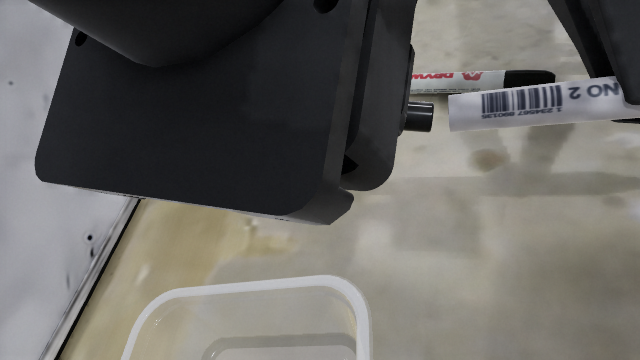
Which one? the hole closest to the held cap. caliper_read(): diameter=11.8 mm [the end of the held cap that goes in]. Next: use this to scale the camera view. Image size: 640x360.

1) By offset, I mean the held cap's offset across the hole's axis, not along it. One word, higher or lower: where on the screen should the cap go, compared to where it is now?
higher
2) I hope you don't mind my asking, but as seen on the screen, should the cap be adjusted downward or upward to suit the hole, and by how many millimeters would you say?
Upward, 0.8 mm
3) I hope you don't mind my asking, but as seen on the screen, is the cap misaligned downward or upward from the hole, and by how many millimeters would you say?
Downward, 0.8 mm
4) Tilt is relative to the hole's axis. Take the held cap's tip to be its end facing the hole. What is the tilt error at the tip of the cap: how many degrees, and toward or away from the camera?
8.9° away from the camera
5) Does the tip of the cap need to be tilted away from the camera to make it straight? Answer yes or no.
no
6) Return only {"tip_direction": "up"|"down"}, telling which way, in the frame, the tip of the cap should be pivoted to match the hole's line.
{"tip_direction": "up"}
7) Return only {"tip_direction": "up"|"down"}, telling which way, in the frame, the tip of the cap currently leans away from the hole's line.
{"tip_direction": "down"}
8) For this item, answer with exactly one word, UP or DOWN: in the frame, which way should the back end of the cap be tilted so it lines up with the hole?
DOWN
